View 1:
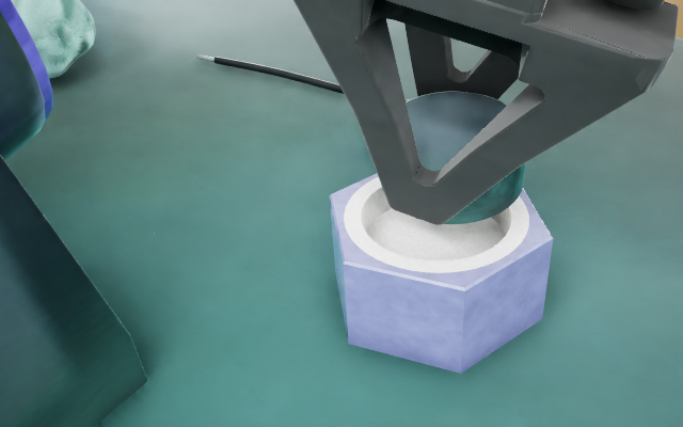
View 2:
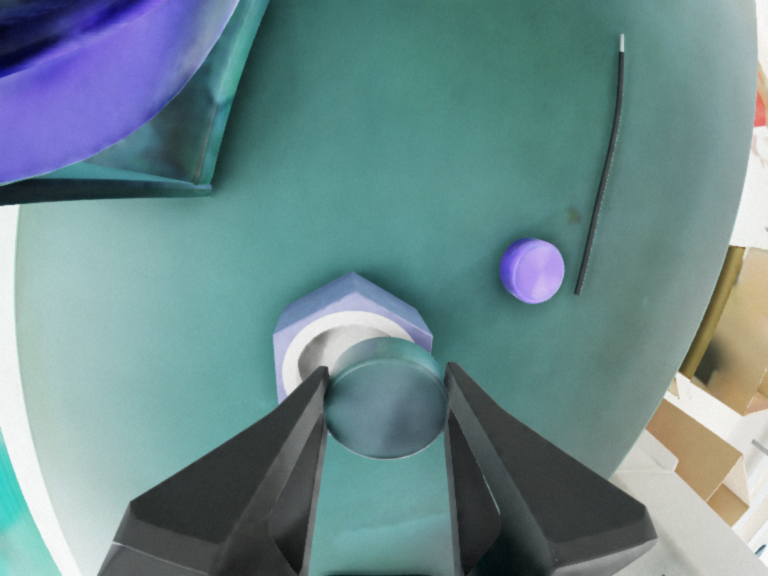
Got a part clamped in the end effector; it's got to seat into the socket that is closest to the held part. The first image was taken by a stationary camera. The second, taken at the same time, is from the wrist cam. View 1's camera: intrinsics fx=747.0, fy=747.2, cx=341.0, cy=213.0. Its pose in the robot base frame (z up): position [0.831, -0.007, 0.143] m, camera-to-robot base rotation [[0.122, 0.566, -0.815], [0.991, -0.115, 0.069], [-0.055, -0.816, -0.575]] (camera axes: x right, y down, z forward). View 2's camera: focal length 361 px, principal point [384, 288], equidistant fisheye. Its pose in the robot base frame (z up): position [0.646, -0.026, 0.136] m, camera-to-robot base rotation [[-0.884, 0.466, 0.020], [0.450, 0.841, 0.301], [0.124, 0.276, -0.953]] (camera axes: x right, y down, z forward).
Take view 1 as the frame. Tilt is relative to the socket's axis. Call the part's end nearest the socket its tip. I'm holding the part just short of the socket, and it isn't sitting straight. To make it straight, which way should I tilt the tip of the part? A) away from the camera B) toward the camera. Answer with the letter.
B
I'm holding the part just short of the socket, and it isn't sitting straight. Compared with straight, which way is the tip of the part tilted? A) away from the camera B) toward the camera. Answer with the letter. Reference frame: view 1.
A
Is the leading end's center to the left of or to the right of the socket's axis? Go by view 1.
right
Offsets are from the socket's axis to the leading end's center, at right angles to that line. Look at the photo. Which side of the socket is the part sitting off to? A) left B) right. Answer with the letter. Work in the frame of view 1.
B
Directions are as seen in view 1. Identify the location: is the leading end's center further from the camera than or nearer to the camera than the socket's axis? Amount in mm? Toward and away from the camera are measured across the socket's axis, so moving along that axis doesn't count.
further, 9.9 mm
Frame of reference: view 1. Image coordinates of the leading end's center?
[451, 176]
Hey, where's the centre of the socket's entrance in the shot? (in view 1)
[435, 214]
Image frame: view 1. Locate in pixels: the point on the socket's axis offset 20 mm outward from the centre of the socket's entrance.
[436, 148]
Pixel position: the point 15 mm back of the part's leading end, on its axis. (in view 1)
[451, 131]
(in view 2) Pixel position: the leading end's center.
[385, 388]
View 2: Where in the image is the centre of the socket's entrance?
[353, 377]
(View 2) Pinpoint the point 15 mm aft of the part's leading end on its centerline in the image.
[385, 414]
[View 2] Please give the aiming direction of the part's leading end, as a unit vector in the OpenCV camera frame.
[0.00, -0.28, 0.96]
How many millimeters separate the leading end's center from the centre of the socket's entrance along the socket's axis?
5.5 mm
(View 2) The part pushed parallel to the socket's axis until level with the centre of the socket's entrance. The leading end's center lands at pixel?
[383, 380]
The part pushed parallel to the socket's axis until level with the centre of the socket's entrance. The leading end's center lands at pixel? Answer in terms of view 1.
[450, 193]
